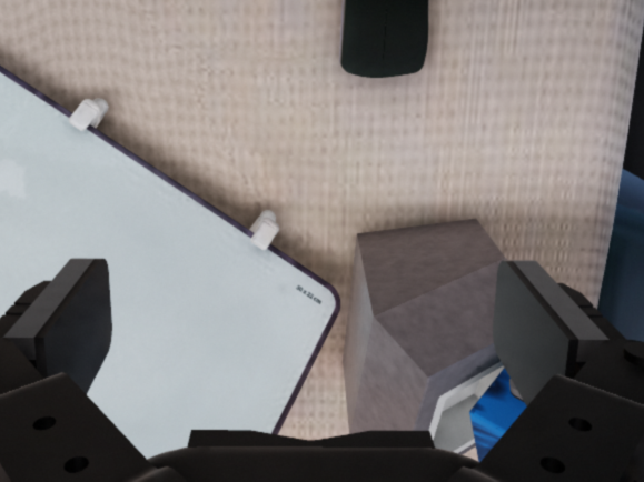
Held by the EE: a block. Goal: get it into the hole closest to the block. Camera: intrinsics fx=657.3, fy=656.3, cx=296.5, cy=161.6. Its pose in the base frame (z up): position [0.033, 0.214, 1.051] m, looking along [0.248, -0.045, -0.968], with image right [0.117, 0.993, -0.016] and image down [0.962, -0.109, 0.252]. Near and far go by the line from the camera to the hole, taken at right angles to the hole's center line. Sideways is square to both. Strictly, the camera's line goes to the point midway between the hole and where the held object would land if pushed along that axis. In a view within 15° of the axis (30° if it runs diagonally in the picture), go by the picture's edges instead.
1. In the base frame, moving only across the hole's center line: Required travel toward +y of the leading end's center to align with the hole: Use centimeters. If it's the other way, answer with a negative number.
-0.38
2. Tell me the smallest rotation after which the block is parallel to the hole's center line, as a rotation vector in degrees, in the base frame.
[9, 12, -12]
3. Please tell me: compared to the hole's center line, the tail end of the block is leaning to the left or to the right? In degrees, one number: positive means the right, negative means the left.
18
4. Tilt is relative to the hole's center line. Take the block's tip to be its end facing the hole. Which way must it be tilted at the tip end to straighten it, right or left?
right
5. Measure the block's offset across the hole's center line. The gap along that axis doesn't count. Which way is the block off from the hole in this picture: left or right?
right
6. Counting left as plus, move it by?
13.3 mm
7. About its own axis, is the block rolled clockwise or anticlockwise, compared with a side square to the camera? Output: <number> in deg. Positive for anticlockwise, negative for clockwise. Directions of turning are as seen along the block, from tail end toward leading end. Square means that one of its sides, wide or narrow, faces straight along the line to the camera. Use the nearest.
-32
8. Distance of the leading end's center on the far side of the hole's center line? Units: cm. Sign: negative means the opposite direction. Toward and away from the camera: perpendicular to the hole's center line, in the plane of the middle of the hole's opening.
-1.90
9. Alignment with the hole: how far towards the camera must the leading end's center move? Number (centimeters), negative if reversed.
-1.90
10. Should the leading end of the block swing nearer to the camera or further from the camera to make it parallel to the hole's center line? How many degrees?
Nearer, 7 degrees
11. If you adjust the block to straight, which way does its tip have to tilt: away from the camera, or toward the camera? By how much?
Toward the camera, 7 degrees
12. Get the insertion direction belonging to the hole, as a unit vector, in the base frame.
[-0.38, -0.49, -0.78]
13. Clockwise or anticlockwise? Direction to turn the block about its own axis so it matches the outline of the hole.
Clockwise
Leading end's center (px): (509, 408)
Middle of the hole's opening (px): (477, 409)
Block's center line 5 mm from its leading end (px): (518, 413)
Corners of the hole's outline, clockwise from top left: (446, 396), (533, 348), (503, 420), (423, 469)
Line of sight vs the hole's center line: 72 degrees
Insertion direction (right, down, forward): [-0.52, -0.51, 0.68]
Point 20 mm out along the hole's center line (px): (503, 436)
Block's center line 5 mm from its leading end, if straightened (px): (516, 415)
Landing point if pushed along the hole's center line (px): (486, 384)
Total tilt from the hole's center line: 19 degrees
